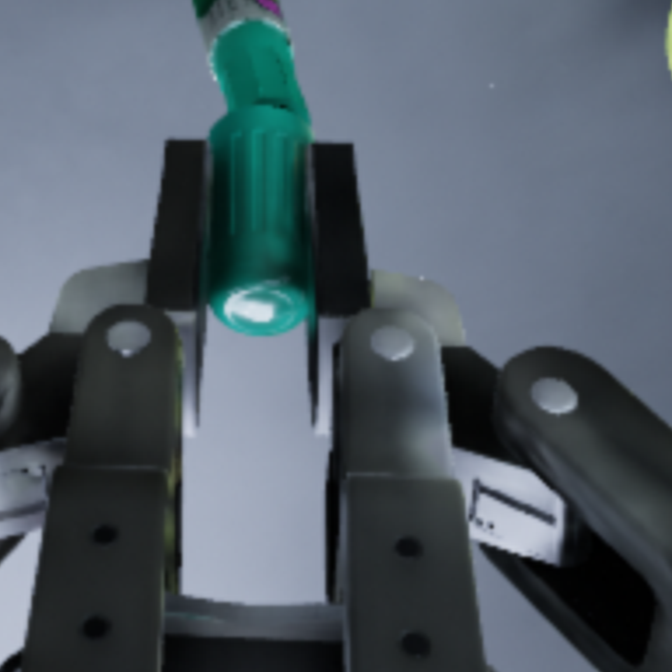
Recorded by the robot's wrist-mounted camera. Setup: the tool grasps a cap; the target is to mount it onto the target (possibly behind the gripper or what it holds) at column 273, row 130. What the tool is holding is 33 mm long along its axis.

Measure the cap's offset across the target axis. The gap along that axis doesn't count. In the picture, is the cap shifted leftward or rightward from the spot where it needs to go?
It's shifted leftward.
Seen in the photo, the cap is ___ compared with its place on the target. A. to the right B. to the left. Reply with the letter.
B
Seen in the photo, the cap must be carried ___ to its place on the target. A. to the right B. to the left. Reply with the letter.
A
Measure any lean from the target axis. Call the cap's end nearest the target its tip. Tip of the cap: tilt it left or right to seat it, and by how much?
Left by 10°
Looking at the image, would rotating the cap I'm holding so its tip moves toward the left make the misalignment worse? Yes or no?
No
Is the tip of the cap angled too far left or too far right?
Too far right
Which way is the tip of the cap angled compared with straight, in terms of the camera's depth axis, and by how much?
Toward the camera, 14°
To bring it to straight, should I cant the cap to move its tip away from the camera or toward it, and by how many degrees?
Tip away from the camera, 14°
